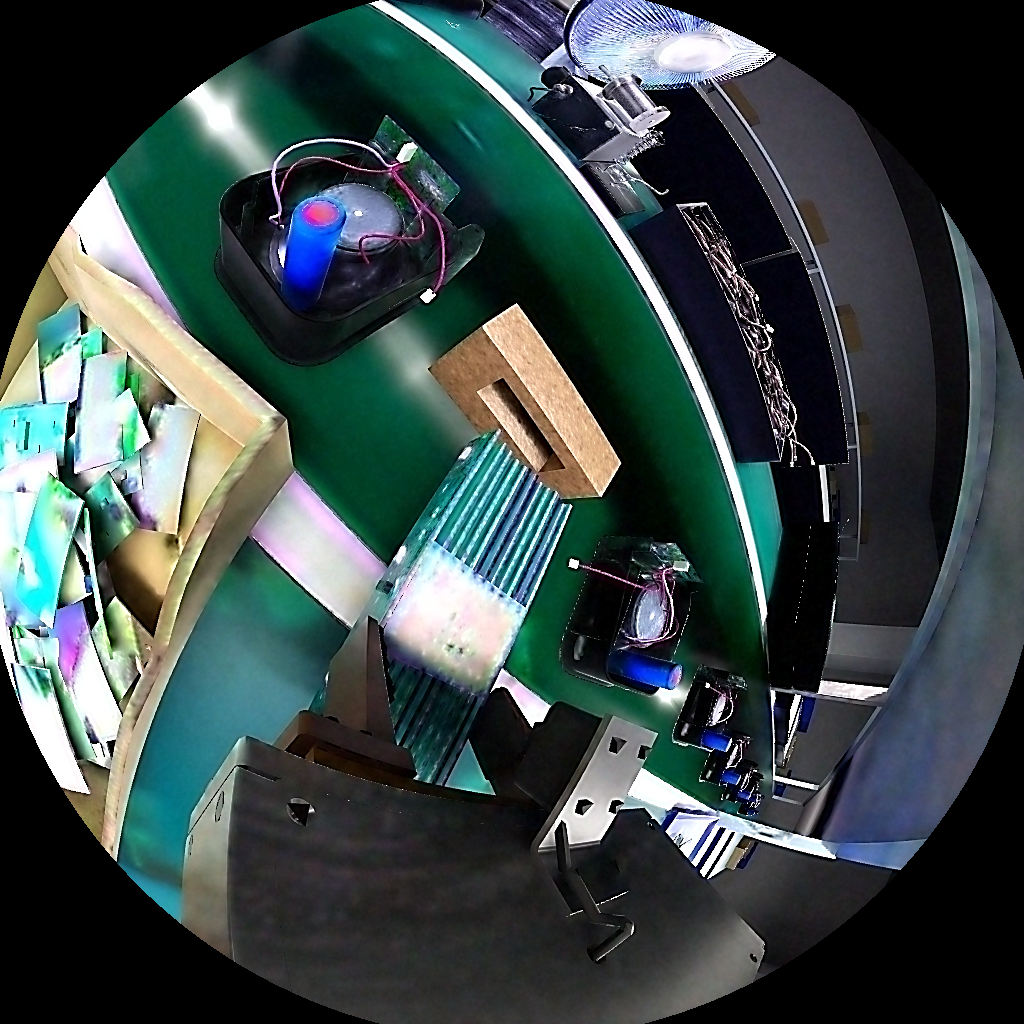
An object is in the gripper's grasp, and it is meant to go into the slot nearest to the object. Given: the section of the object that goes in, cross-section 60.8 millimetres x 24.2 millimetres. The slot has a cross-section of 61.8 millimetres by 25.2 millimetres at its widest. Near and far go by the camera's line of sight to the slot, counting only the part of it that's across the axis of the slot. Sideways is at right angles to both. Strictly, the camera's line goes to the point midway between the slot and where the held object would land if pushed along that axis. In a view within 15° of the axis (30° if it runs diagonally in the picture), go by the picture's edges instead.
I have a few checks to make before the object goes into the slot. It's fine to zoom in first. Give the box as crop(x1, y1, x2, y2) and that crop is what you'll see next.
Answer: crop(270, 320, 730, 780)
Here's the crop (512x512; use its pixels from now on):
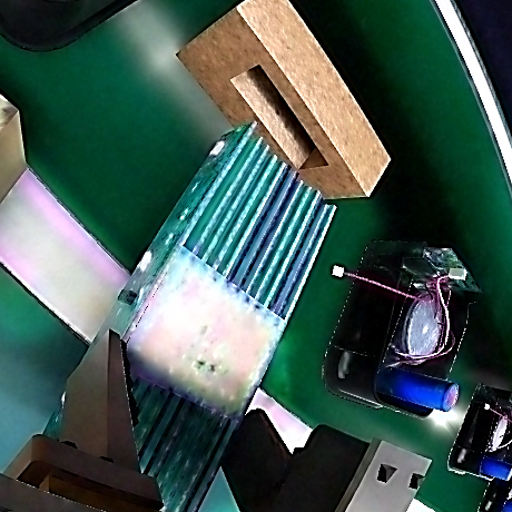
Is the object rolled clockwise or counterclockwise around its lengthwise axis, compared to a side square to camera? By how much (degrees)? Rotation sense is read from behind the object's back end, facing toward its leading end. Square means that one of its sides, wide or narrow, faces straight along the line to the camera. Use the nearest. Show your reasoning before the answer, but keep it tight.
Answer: Across its leading end, its midline runs from (238, 126) to (319, 209)
Square to the camera, that would run from (225, 140) to (338, 200)
So it's rolled about 31° clockwise
Answer: Clockwise, 31°
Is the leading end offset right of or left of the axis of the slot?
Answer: Right
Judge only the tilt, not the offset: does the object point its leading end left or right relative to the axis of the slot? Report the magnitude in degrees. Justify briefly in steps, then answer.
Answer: Leading end at (282, 170)
50 mm back along its center line: (235, 260)
If it were straight, that would be at (218, 250)
The difference has a component of 18.8 px right
At about 2.4 px/mm, that's 18.8 / 2.4 = 7.8 mm
Its back end leans asin(7.8 / 50) = 9° that way, so its leading end points left
Answer: Left, 9°
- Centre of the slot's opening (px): (280, 121)
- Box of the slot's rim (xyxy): [229, 64, 330, 170]
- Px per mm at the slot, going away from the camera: 1.2
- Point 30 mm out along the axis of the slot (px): (245, 160)
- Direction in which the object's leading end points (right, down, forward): [0.41, -0.79, 0.45]
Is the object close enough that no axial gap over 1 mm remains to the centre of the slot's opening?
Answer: No
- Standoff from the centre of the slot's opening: 21.7 mm
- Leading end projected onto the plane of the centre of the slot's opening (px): (305, 141)
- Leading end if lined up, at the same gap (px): (255, 149)
